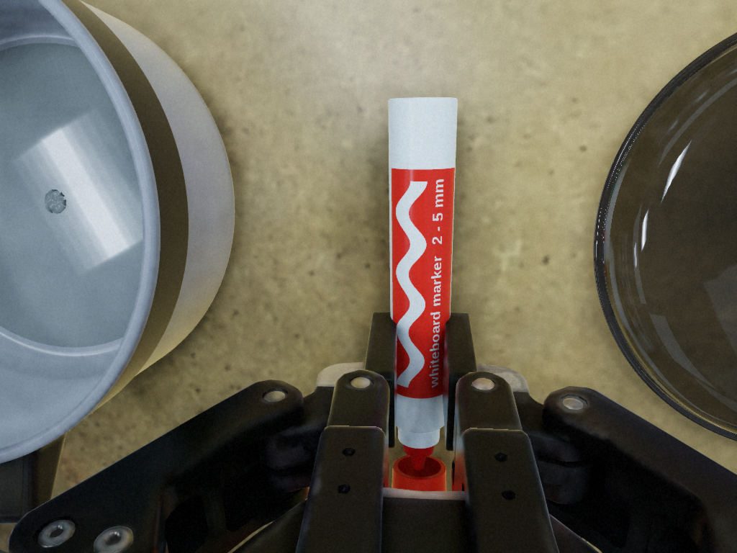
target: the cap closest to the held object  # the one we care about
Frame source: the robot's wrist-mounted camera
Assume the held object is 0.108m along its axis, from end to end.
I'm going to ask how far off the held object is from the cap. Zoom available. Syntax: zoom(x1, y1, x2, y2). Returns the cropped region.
zoom(320, 320, 510, 510)
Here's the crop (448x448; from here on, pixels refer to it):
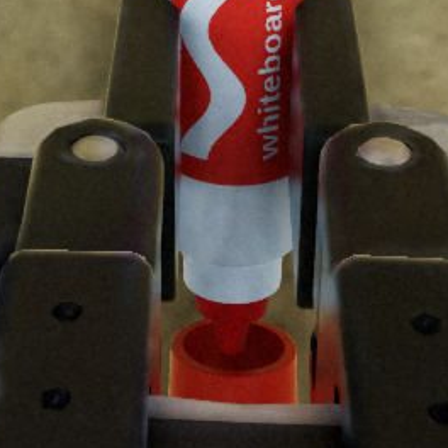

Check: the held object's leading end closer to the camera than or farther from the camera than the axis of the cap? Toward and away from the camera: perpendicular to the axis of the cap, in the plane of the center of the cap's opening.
closer

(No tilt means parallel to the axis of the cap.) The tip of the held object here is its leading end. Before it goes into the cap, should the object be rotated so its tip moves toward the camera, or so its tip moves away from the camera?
It should be rotated so its tip moves toward the camera.

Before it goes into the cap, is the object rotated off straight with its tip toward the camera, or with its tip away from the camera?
It's rotated with its tip away from the camera.

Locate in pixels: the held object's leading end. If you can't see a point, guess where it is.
[231, 347]

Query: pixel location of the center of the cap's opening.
[233, 345]

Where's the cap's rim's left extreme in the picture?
[182, 342]

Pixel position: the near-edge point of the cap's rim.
[233, 371]

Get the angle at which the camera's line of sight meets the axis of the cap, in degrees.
62°

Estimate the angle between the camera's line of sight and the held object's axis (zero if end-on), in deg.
58°

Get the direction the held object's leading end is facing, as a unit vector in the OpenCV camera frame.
[0.01, 0.97, 0.25]

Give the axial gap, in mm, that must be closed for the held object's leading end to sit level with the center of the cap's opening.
0.5 mm

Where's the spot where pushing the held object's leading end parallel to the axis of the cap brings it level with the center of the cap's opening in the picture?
[231, 351]

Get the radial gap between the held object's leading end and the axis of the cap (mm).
1.7 mm
